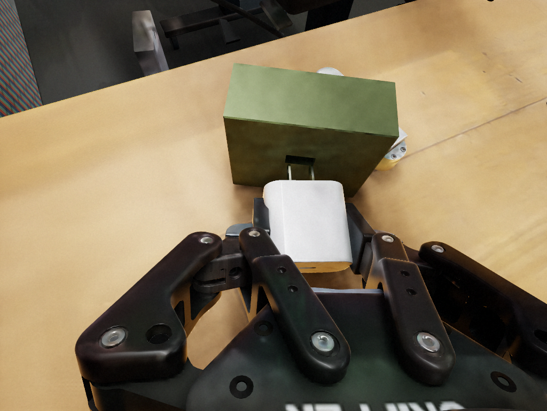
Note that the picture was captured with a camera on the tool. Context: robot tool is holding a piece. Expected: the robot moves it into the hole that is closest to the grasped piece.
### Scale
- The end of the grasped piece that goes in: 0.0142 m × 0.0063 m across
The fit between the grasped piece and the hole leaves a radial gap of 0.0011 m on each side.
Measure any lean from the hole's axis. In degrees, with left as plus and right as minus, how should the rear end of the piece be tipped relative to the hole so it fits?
+7°
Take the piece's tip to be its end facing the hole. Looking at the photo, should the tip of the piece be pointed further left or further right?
It should be pointed further right.
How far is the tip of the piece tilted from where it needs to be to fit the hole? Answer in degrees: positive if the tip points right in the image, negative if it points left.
-7°
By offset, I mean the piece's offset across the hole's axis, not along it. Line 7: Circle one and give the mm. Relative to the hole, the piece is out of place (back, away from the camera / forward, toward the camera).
Back, away from the camera, 3.2 mm
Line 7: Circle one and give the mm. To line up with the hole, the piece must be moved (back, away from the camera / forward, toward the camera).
Forward, toward the camera, 3.2 mm
